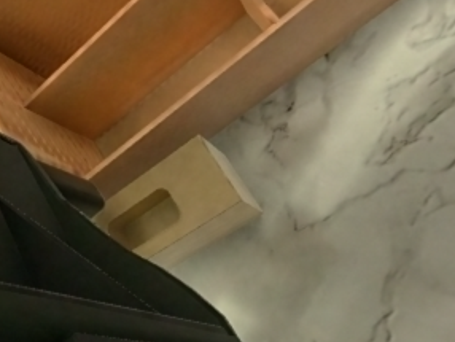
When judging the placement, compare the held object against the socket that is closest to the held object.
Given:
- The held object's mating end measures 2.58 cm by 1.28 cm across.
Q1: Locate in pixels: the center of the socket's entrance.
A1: [142, 221]
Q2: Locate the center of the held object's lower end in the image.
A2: [77, 214]
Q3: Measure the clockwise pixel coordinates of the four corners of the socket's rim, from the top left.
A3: [104, 225], [164, 184], [184, 217], [121, 257]
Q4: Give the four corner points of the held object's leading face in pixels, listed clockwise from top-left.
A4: [45, 221], [93, 179], [110, 205], [61, 247]
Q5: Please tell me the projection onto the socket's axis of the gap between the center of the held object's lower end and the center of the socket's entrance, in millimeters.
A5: 17 mm
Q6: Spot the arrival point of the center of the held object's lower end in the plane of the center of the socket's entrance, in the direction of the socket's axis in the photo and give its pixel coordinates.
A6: [99, 219]
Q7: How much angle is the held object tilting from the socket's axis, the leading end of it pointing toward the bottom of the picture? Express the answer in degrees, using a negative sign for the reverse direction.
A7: -1
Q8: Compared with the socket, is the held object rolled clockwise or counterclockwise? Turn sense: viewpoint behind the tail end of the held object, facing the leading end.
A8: counterclockwise
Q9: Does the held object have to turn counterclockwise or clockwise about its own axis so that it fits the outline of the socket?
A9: clockwise
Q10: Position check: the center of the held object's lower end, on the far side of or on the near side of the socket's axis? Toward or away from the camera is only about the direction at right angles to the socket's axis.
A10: far side
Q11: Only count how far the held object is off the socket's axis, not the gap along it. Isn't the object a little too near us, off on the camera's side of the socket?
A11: No
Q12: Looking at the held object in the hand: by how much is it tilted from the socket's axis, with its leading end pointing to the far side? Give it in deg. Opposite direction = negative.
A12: 0
